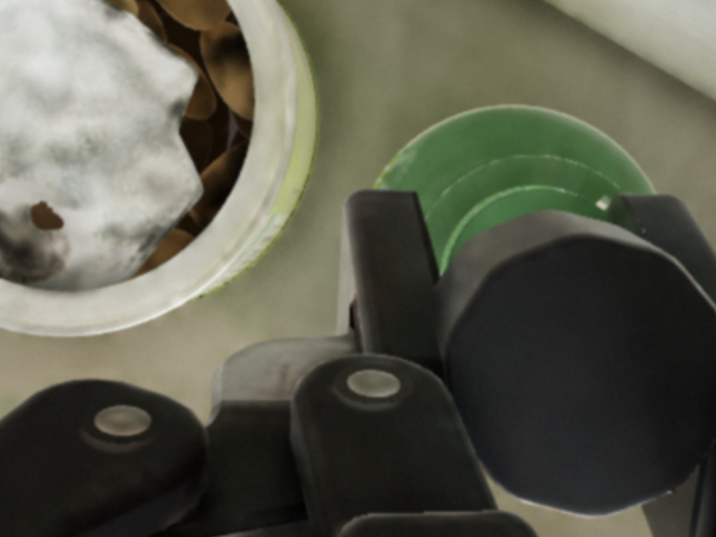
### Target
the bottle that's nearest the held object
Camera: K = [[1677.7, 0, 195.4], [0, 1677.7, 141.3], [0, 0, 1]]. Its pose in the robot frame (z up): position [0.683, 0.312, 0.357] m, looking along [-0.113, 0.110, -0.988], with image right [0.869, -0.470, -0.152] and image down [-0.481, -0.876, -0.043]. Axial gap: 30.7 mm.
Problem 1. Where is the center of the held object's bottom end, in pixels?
(552, 339)

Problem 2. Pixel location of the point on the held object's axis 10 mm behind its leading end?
(575, 366)

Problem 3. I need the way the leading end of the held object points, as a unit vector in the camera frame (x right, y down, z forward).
[0.02, -0.10, 0.99]

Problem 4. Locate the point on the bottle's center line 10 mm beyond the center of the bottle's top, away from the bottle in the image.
(547, 289)

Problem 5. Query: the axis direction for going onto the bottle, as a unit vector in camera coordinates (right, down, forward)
[0.15, 0.04, 0.99]

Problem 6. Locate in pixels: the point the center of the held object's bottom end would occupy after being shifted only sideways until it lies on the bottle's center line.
(560, 299)

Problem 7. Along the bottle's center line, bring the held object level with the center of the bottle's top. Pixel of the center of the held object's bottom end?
(535, 317)

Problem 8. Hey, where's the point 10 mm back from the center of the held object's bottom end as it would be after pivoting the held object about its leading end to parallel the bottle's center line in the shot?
(559, 348)

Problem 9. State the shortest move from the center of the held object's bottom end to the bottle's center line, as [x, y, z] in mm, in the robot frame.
[2.3, 2.7, 0.0]

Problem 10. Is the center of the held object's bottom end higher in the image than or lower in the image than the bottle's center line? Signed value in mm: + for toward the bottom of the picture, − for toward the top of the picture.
3.4

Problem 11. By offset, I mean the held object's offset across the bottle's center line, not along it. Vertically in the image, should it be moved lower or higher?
Higher

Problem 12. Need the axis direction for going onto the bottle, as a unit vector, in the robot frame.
[0.00, 0.00, -1.00]

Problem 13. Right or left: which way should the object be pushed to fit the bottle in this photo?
It should be pushed to the right.

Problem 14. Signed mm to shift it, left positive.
-0.7 mm

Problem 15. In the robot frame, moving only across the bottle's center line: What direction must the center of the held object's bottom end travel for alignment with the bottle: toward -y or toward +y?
+y

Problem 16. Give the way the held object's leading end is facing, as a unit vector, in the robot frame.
[-0.04, 0.19, -0.98]

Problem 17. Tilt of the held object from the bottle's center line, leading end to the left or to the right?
left

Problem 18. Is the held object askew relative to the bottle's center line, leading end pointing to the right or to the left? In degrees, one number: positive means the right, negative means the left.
-7.2

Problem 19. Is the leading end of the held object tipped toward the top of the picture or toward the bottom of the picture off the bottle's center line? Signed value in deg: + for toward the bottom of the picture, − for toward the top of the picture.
-8.2

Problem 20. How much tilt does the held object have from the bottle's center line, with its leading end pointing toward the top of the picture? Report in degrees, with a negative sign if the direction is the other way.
8.2
